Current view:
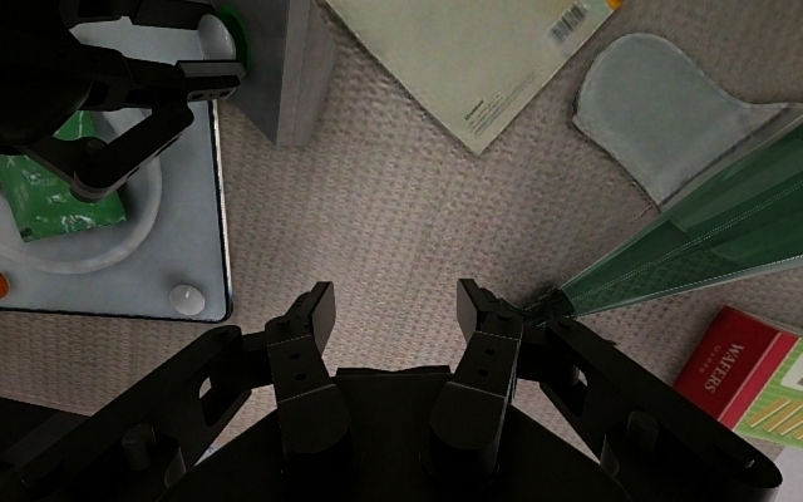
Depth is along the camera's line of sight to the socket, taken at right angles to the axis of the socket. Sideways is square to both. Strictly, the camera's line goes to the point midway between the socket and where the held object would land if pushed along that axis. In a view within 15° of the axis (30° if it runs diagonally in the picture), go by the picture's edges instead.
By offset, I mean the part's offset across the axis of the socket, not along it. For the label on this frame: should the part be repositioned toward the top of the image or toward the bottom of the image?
Top
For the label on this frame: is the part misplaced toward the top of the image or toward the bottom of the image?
Bottom
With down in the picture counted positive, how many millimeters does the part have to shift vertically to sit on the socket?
-1 mm
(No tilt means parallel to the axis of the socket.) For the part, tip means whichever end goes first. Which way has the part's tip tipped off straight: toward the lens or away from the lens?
Away from the lens, by 9.4°.
